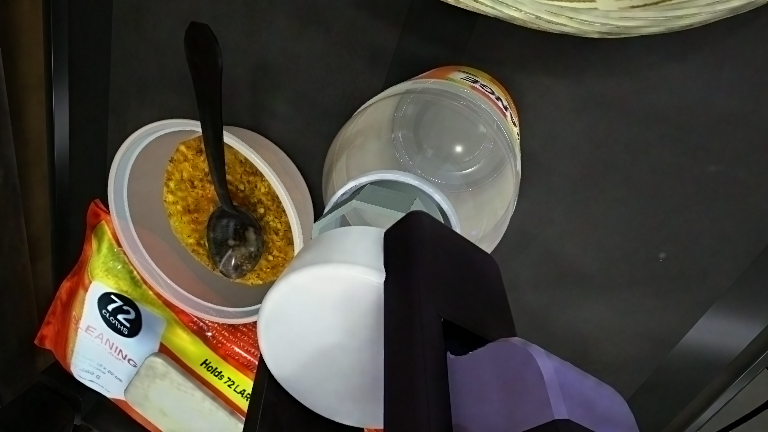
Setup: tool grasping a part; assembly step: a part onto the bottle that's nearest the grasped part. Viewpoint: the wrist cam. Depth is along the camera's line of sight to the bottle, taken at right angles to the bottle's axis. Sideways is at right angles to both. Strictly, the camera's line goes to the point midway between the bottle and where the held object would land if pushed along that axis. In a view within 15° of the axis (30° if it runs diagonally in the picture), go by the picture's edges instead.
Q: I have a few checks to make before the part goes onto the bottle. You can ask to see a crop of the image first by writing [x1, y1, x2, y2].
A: [250, 102, 580, 432]
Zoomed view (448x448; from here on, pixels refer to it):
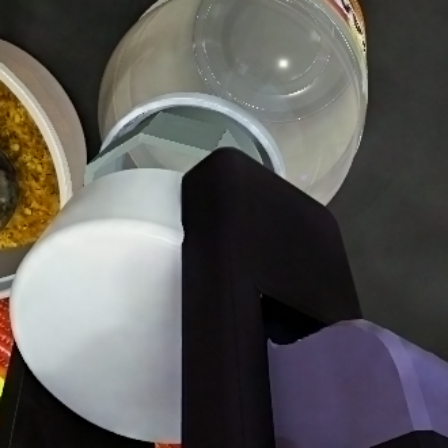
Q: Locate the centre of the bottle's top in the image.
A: (161, 221)
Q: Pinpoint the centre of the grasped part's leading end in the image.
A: (164, 276)
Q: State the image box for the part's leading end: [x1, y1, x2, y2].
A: [50, 167, 286, 370]
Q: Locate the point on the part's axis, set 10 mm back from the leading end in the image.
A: (143, 323)
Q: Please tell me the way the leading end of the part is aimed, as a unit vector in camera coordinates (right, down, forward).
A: [0.23, -0.41, 0.88]
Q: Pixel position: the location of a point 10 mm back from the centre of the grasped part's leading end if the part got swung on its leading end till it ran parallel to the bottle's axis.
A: (139, 321)
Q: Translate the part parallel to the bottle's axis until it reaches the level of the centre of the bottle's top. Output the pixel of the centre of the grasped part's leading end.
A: (182, 242)
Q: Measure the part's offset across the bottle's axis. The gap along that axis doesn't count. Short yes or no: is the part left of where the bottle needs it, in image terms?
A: No
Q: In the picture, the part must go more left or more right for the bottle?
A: More left
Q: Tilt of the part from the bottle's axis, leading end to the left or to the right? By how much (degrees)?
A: 3° left
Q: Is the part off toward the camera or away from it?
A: away
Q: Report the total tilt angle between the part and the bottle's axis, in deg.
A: 3
